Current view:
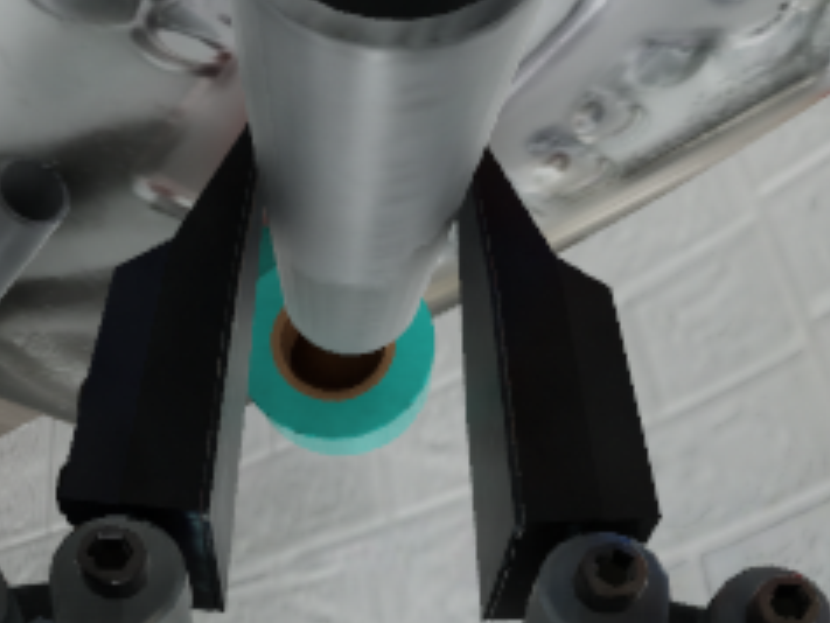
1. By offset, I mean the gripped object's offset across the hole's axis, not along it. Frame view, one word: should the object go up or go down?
up

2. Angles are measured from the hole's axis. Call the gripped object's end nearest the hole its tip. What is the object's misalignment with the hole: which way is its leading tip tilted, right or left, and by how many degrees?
Left, 4 degrees

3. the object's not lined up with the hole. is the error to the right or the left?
to the right

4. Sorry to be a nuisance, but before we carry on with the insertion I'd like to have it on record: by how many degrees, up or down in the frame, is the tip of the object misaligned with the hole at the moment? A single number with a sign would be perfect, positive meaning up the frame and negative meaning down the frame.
+4°
